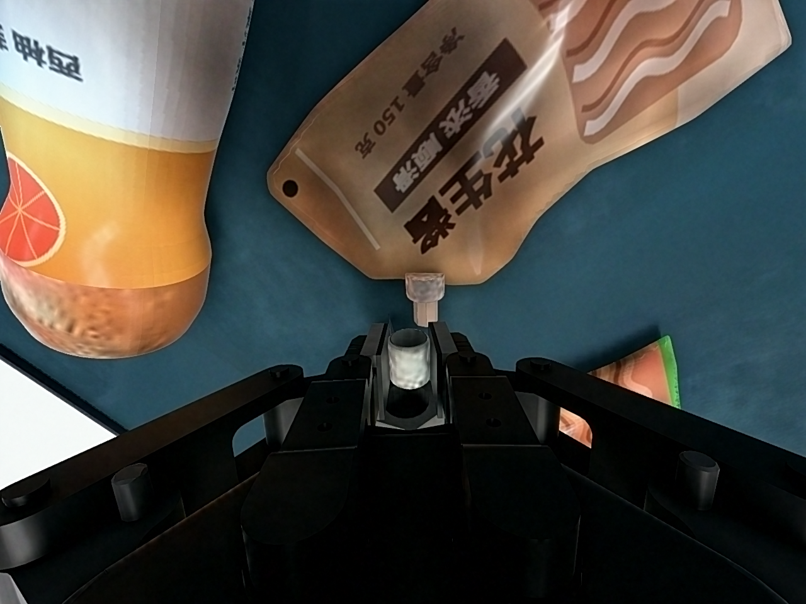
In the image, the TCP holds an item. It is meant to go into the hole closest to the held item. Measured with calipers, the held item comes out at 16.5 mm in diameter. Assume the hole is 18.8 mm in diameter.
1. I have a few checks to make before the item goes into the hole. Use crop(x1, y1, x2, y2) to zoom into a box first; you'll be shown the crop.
crop(330, 320, 460, 450)
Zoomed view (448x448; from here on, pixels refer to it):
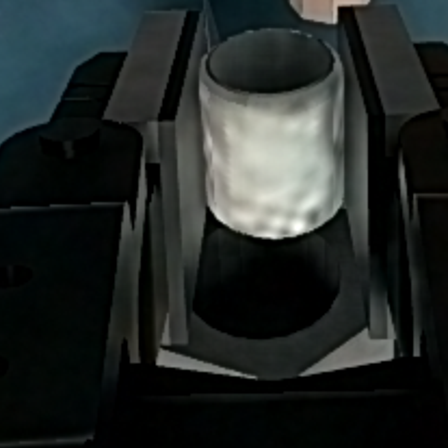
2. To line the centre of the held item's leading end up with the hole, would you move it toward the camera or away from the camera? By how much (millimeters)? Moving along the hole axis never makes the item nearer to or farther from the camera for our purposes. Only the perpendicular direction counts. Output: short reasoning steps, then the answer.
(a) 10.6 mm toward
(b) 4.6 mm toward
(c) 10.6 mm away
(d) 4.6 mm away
Leading end at (275, 199), hole at (261, 275)
Gap along the axis ≈ 7.6 mm
Pushed straight in, it lands at (277, 245)
Its miss has a component of 28.8 px away from the camera
Scale that way ≈ 6.22 px/mm
Offset = 28.8 / 6.22 = 4.6 mm
So: b
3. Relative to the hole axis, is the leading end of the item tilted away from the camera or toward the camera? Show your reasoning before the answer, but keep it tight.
If it were straight, the item would be seen about 47° from end-on
It's seen about 52° from end-on
Its rear end leans 52 - 47 = 5° away from the camera, so its leading end points toward the camera
So: Toward
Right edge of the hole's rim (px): (341, 271)
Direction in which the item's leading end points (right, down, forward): [0.04, 0.90, 0.43]
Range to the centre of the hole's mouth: 14.7 cm
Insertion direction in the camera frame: [0.04, 0.86, 0.51]
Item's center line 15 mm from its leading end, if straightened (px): (270, 99)
